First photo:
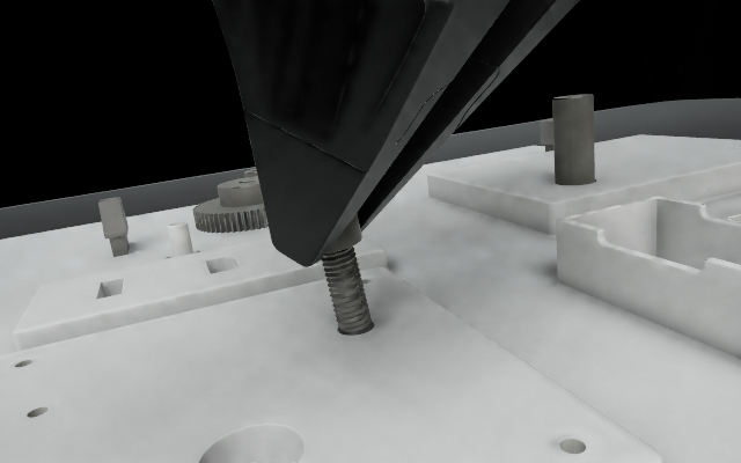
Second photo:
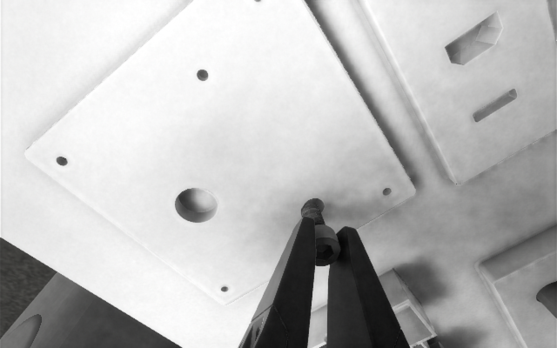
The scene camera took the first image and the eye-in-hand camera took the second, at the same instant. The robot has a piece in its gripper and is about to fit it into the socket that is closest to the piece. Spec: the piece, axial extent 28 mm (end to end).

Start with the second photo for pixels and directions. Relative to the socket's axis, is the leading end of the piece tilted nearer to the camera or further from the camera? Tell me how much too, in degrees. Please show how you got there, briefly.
Leading end at (310, 210)
20 mm back along its center line: (318, 238)
If it were straight, that would be at (319, 242)
The difference has a component of 4.1 px nearer to the camera
At about 2.03 px/mm, that's 4.1 / 2.03 = 2.0 mm
Its back end leans asin(2.0 / 20) = 6° that way, so its leading end points further from the camera
Answer: further, 6°
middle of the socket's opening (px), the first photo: (355, 326)
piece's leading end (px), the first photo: (355, 324)
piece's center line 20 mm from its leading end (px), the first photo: (335, 245)
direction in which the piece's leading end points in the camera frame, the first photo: [0.22, 0.95, 0.25]
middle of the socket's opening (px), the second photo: (313, 207)
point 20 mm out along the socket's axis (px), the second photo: (323, 238)
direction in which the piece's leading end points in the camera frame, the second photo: [-0.07, -0.40, 0.91]
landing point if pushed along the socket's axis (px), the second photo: (309, 208)
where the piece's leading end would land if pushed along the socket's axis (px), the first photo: (355, 330)
